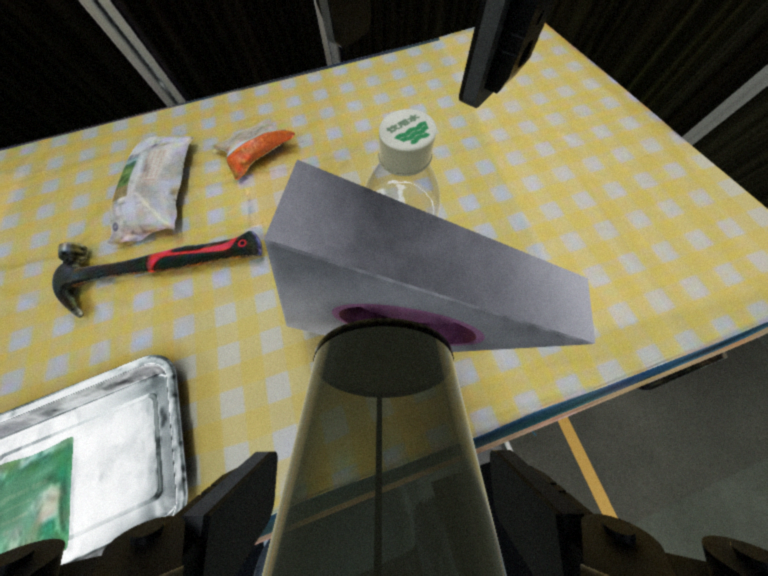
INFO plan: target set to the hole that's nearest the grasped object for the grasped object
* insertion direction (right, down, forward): [0.18, -0.92, 0.35]
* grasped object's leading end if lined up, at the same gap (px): (399, 364)
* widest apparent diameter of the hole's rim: 139 px
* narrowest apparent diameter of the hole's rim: 29 px
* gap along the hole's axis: 21.6 mm
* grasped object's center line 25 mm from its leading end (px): (383, 403)
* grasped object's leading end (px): (383, 361)
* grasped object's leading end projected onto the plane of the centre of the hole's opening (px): (389, 326)
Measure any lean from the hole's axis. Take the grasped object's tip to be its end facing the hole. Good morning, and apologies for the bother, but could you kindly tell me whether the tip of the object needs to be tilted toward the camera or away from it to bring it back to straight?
Toward
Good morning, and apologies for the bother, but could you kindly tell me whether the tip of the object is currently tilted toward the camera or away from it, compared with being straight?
Away
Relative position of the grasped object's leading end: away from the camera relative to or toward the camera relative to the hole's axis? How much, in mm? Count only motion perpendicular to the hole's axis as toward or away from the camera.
Hard to tell from this view: probably between 3.0 mm toward and 10.0 mm away. I'd look again from closer, or from another side.
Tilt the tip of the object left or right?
Right
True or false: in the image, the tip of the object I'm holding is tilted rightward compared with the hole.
False
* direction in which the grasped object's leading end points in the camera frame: [0.00, -0.68, 0.73]
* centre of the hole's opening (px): (404, 328)
